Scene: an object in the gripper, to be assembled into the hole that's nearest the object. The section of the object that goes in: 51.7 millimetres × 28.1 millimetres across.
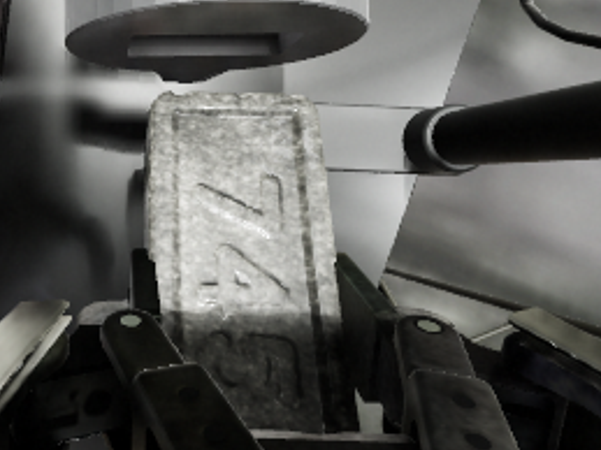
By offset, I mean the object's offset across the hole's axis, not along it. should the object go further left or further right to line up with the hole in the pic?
further left

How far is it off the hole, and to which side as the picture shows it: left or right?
3.9 mm to the right

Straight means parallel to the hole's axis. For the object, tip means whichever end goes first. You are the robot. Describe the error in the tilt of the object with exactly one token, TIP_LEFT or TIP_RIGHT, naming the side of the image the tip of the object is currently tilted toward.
TIP_LEFT

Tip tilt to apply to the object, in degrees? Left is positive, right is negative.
-2°

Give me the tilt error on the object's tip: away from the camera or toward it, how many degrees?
Away from the camera, 21°

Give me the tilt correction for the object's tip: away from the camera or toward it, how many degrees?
Toward the camera, 21°

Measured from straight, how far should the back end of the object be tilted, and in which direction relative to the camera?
21°, away from the camera
